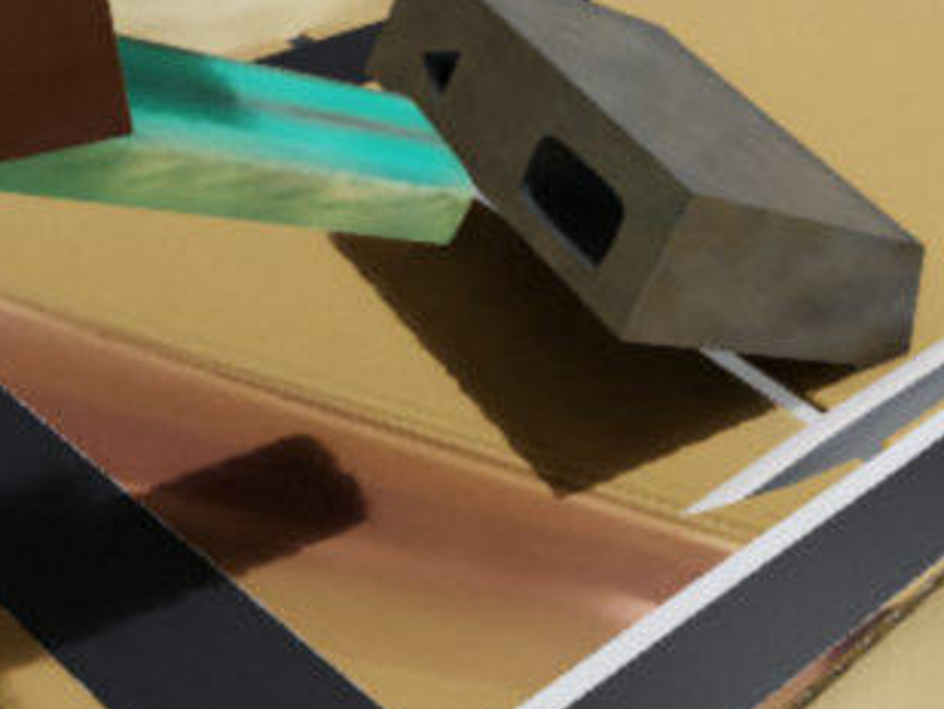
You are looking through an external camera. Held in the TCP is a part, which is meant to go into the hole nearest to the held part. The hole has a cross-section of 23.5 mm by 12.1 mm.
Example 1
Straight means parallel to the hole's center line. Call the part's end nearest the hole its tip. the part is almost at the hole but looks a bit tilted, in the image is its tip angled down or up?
its tip is angled up.
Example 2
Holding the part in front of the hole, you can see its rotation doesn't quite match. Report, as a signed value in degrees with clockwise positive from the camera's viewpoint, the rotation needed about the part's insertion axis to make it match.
-6.7 degrees
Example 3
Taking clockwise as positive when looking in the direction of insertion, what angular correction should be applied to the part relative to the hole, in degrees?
-6.7°
